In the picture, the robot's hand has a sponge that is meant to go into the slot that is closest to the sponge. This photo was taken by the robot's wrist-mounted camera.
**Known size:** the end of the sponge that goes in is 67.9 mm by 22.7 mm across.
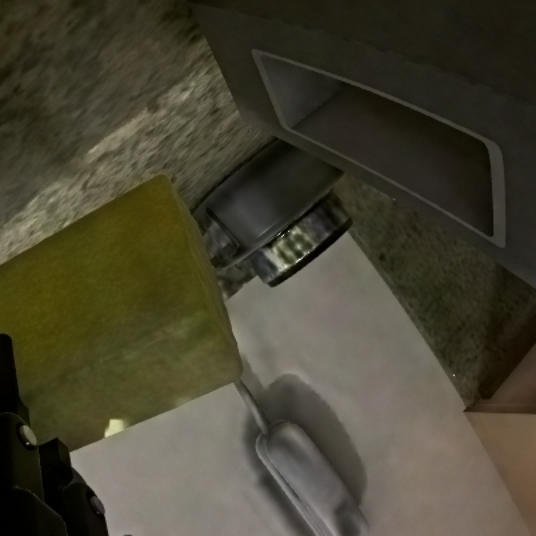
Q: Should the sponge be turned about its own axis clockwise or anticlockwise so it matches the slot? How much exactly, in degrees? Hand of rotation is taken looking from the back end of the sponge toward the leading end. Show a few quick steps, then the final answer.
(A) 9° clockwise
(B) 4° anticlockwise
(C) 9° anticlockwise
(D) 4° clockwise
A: Across its leading end, its midline runs from (183, 225) to (221, 287)
Matched to the slot, that would run from (185, 229) to (220, 283)
So it's rolled about 9° anticlockwise
Final answer: A
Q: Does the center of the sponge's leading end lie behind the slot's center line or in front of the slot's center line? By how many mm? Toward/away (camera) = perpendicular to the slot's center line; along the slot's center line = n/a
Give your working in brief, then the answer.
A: Leading end at (203, 257), slot at (369, 131)
Gap along the axis ≈ 46.6 mm
Pushed straight in, it lands at (331, 154)
Its miss has a component of 43.8 px away from the viewer
Scale that way ≈ 1.84 px/mm
Offset = 43.8 / 1.84 = 23.8 mm
Final answer: 23.8 mm behind
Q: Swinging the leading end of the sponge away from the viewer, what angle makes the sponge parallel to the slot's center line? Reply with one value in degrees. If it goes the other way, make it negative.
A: +19
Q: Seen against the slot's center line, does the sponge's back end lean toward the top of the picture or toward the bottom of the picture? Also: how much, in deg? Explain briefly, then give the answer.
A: Leading end at (203, 257)
50 mm back along its center line: (40, 340)
If it were straight, that would be at (49, 381)
The difference has a component of 40.0 px toward the top of the picture
At about 3.79 px/mm, that's 40.0 / 3.79 = 10.6 mm
Its back end leans asin(10.6 / 50) = 12° that way, so its leading end points toward the bottom of the picture
Final answer: 12° up
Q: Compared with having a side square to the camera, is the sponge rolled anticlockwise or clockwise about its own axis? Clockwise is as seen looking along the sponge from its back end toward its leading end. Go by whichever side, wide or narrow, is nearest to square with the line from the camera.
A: clockwise
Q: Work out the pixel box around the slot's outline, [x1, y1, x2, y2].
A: [258, 52, 493, 239]
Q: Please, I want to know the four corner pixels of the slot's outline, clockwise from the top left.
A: (258, 52), (490, 143), (493, 239), (287, 127)
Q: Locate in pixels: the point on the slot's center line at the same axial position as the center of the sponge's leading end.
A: (225, 248)
